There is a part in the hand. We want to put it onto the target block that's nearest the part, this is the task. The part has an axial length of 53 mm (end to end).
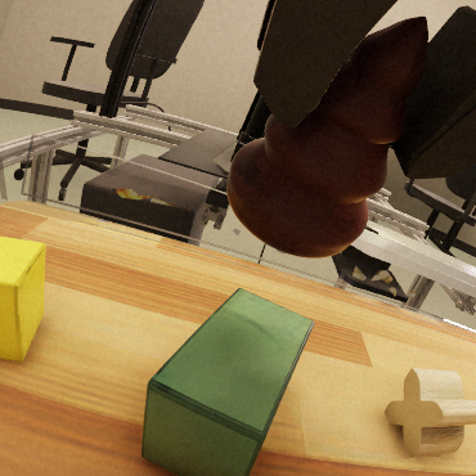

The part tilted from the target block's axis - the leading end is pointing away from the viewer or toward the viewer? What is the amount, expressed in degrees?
23° away
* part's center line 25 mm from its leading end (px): [341, 128]
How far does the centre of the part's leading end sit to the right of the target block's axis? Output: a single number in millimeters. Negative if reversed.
-2.2
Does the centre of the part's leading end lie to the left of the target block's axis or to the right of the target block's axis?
left
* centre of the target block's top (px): [248, 344]
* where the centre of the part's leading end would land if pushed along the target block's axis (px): [240, 342]
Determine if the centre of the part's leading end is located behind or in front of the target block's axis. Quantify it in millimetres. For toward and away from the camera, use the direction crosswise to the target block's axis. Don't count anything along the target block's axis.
0.4 mm in front
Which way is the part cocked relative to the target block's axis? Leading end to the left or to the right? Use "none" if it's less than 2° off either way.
left
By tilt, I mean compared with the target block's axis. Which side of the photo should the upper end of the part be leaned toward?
The left.
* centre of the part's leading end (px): [287, 212]
